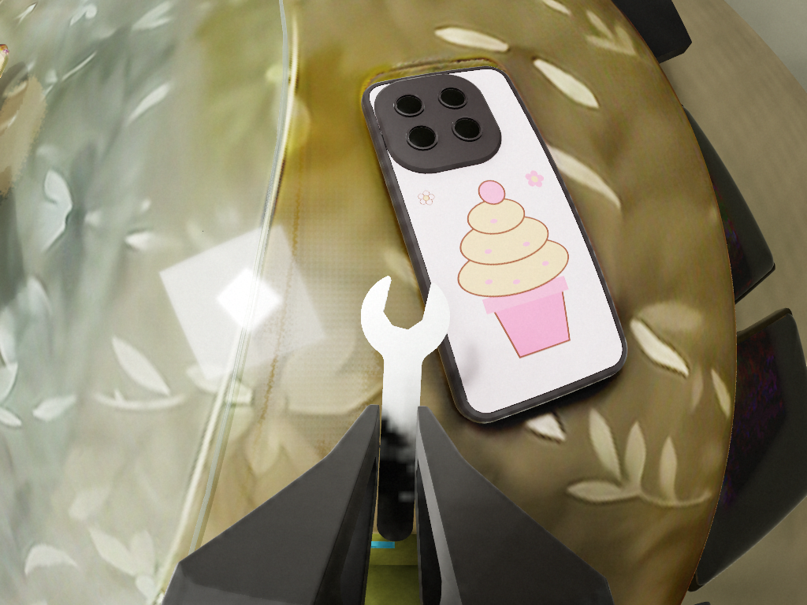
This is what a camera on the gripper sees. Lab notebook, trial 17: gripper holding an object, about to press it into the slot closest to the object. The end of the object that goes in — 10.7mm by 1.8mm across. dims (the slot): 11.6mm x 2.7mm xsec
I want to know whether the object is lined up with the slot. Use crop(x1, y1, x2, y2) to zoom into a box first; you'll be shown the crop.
crop(300, 410, 490, 600)
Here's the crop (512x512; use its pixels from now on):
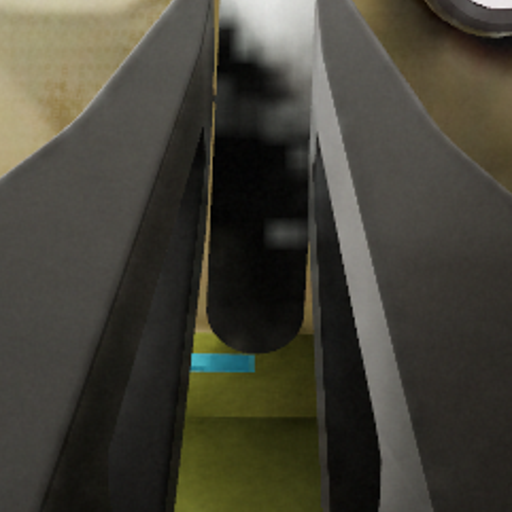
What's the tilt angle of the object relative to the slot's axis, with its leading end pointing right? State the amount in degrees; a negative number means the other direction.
-2
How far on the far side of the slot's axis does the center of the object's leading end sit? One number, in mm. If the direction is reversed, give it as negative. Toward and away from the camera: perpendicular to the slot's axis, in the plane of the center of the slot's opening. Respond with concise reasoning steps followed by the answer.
Leading end at (253, 350), slot at (198, 362)
Gap along the axis ≈ 5.6 mm
Pushed straight in, it lands at (253, 382)
Its miss has a component of 19.8 px toward the camera
Scale that way ≈ 6.12 px/mm
Offset = 19.8 / 6.12 = 3.2 mm
So: -3.2
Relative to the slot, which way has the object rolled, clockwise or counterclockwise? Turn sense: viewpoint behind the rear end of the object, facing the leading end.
Clockwise
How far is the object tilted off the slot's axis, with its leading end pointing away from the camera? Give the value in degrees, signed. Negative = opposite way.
-23
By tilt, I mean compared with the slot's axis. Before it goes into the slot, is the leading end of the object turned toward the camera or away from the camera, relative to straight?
toward
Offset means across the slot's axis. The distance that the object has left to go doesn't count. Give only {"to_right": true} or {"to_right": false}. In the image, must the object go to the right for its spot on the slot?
{"to_right": false}
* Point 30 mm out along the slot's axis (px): (195, 165)
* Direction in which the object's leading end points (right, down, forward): [-0.04, 0.99, -0.16]
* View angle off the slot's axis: 43°
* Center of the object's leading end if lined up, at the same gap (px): (197, 330)
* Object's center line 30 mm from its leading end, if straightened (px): (258, 140)
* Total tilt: 23°
